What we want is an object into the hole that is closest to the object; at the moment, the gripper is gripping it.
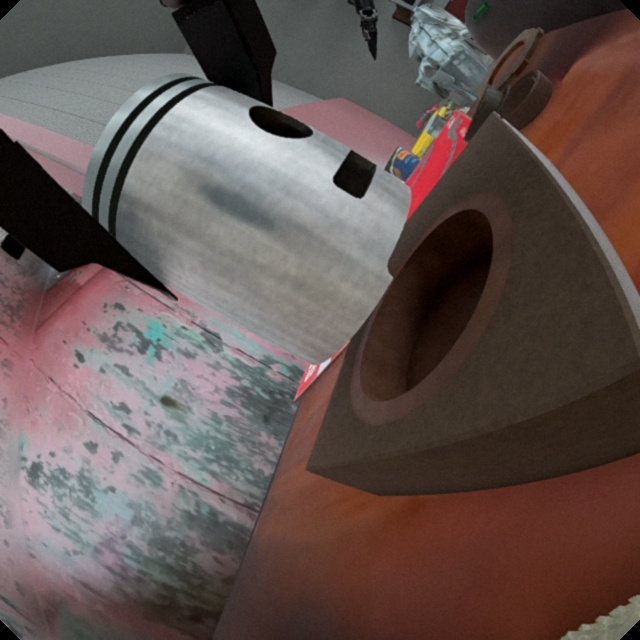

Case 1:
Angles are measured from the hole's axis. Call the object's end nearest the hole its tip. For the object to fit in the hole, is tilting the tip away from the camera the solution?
No
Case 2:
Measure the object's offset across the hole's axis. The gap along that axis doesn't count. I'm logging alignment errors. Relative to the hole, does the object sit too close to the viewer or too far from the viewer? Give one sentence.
It sits too far from the viewer.
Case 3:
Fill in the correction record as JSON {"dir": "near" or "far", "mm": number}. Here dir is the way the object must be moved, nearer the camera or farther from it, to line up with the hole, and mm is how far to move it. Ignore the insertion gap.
{"dir": "near", "mm": 9.0}
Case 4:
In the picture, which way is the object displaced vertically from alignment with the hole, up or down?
Down
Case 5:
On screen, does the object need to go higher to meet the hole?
Yes
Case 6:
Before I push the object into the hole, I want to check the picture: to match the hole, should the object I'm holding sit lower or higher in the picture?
higher
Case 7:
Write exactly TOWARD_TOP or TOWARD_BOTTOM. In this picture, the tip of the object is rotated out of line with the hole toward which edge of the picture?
TOWARD_BOTTOM
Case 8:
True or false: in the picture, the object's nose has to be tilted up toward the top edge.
True
